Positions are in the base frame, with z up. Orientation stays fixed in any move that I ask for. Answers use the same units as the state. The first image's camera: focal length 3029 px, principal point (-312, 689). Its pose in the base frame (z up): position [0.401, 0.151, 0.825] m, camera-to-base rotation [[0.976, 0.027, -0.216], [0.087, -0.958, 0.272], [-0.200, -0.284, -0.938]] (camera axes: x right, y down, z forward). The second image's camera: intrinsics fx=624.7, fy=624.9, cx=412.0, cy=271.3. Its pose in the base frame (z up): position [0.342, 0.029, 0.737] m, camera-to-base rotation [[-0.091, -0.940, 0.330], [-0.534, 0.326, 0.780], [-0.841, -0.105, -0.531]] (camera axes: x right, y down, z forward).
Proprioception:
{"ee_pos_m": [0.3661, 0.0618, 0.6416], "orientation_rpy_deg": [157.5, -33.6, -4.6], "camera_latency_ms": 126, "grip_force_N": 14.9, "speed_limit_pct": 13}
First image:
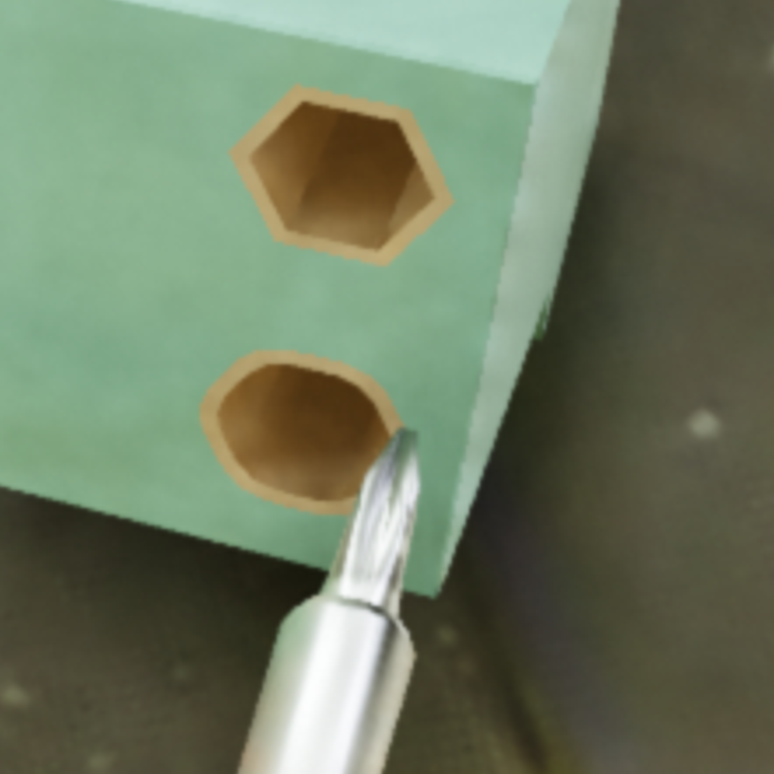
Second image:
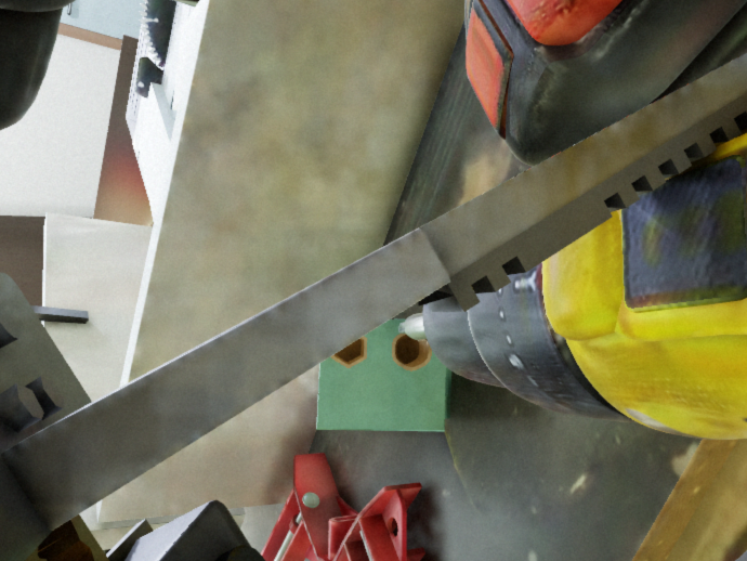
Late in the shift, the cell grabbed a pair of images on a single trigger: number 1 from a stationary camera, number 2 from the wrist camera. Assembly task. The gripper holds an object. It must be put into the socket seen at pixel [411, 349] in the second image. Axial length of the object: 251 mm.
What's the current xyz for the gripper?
[0.3661, 0.0618, 0.6416]
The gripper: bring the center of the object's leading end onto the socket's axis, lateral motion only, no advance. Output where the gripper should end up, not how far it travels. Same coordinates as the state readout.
[0.3576, 0.0615, 0.6365]
